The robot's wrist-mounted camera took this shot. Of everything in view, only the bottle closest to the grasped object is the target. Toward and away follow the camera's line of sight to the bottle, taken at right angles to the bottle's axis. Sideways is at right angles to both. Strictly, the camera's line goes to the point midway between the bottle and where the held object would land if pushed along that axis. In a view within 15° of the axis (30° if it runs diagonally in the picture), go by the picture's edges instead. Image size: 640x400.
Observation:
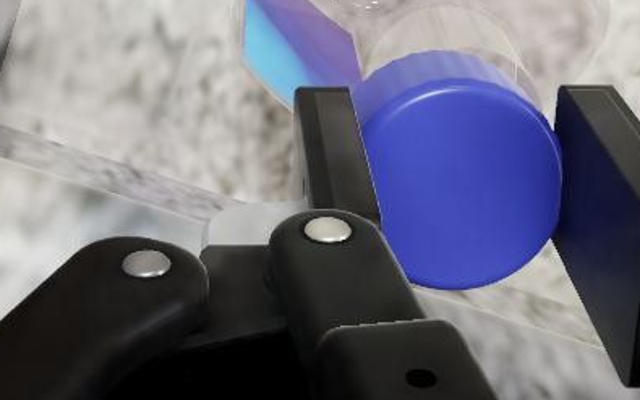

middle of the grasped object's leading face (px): (436, 152)
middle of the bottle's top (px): (459, 124)
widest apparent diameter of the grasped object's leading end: 213 px
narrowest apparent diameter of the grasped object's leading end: 200 px
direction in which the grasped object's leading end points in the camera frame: [0.01, -0.19, 0.98]
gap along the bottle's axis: 11.9 mm
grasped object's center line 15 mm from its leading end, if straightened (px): (451, 198)
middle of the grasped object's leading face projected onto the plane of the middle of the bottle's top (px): (425, 121)

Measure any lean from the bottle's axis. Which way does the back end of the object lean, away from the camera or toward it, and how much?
Toward the camera, 6 degrees.

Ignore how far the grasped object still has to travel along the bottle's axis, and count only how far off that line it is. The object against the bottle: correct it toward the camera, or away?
away

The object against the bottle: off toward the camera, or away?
toward the camera

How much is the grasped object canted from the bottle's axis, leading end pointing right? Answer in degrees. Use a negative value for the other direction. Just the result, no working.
-4

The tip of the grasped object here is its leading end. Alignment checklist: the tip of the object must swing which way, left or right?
right
